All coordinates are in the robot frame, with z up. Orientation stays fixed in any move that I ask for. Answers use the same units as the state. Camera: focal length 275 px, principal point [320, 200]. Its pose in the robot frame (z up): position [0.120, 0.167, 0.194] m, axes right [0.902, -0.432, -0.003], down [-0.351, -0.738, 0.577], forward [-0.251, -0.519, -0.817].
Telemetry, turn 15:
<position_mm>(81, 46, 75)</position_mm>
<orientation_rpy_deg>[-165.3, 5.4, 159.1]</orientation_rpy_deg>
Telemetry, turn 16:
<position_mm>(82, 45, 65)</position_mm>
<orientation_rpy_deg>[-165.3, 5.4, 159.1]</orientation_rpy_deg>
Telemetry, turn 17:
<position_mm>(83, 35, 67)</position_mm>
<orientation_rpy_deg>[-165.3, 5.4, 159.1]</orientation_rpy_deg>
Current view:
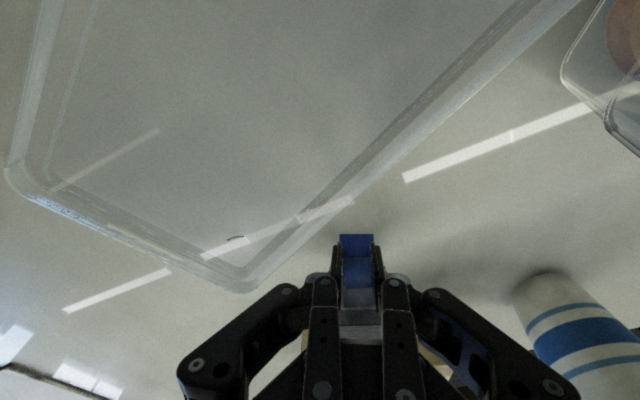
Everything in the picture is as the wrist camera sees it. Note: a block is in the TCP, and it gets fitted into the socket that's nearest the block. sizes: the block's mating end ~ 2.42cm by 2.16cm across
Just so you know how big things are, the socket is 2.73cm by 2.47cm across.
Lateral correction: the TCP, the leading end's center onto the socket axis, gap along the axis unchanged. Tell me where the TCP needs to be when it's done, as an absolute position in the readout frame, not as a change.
(82, 35, 72)
